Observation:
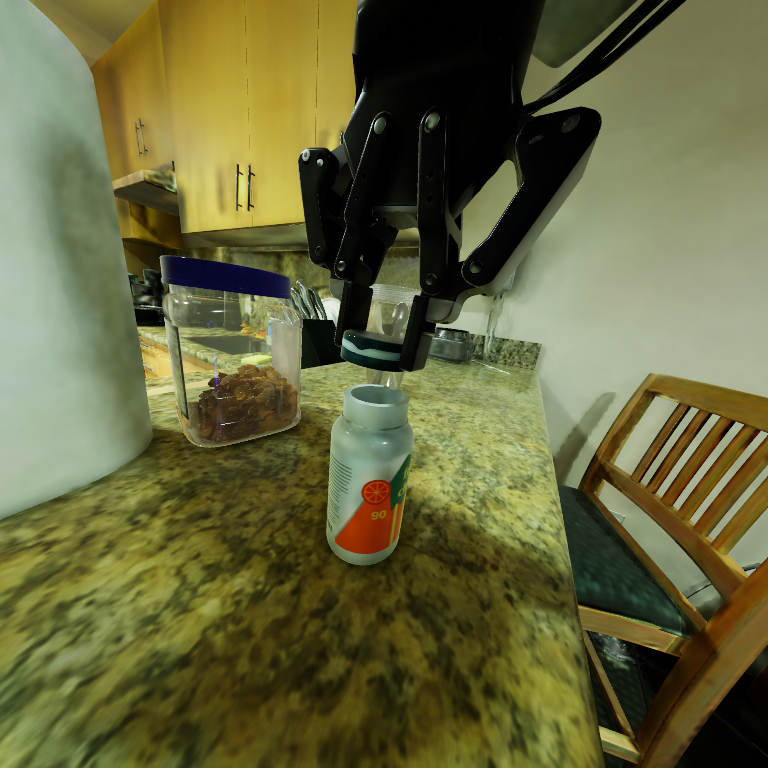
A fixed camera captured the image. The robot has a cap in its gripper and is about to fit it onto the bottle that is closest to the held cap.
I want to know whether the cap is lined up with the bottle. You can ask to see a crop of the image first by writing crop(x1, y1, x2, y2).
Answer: crop(280, 290, 430, 440)
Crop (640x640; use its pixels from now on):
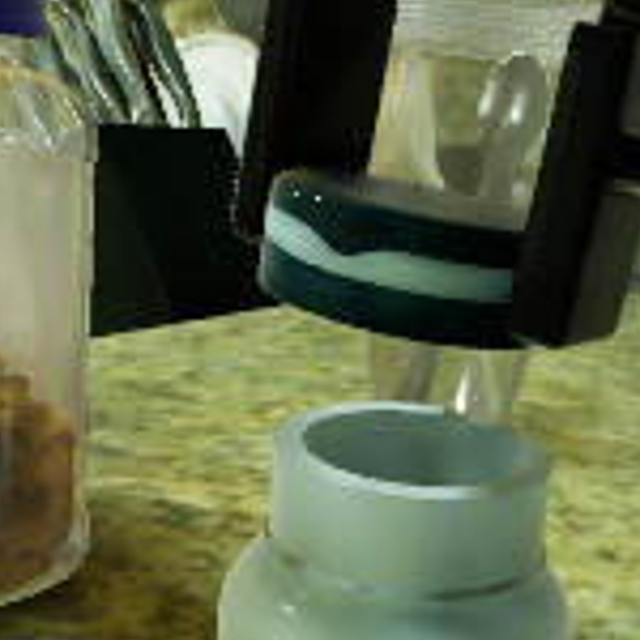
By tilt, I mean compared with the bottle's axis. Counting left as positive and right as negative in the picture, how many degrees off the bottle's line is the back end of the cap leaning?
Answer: -5°
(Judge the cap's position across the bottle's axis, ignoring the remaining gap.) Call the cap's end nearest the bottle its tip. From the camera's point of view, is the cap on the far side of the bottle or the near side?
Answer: The far side
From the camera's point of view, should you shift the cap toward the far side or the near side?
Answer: The near side
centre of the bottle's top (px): (415, 443)
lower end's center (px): (406, 304)
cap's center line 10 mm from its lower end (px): (420, 232)
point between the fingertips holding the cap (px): (415, 295)
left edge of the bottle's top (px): (275, 427)
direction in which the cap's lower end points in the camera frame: [-0.20, 0.94, 0.29]
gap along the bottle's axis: 18 mm
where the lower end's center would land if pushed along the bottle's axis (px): (392, 429)
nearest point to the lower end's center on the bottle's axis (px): (430, 314)
